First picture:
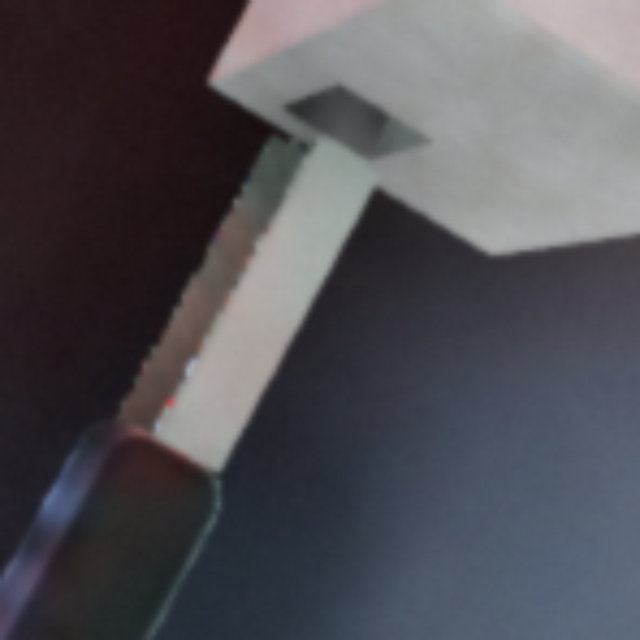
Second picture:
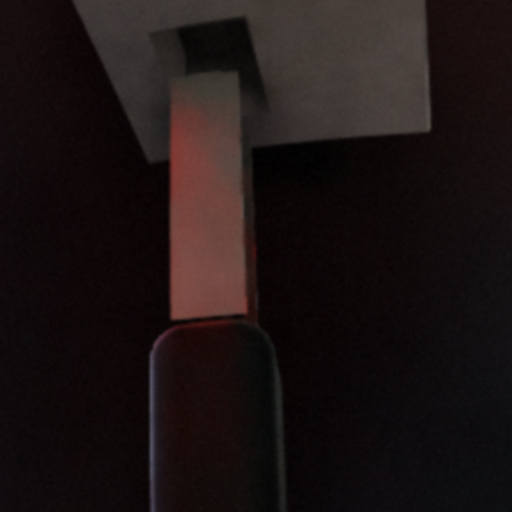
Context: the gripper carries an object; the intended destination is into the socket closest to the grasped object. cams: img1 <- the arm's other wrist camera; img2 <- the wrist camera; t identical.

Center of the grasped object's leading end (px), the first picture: (327, 149)
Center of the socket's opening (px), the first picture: (354, 124)
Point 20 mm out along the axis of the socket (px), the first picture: (242, 347)
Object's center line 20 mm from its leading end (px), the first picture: (206, 370)
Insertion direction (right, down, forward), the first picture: [0.45, -0.85, 0.29]
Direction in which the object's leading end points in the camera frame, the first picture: [0.48, -0.86, 0.18]
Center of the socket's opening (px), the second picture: (212, 73)
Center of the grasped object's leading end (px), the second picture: (212, 104)
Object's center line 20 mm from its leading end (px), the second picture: (216, 276)
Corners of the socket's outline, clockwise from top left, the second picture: (147, 32), (245, 16), (270, 112), (183, 124)
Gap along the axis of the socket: 2 mm
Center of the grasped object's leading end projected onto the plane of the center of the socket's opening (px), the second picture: (212, 88)
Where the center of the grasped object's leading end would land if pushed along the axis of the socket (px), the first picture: (340, 124)
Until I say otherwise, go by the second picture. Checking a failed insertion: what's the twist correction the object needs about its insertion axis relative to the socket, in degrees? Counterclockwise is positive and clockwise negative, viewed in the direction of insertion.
4°
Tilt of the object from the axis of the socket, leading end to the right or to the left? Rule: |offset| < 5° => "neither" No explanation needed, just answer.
neither
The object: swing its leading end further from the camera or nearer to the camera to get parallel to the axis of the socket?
Further
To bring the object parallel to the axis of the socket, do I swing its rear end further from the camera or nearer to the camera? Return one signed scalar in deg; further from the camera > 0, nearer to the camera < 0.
-6
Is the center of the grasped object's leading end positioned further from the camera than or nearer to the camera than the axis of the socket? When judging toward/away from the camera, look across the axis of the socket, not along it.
Further
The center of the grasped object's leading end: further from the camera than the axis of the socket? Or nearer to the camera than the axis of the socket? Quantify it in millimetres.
Further, 2 mm
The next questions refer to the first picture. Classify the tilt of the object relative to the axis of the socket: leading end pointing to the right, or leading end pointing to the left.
Right
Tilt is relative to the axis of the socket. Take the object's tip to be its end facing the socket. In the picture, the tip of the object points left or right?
right
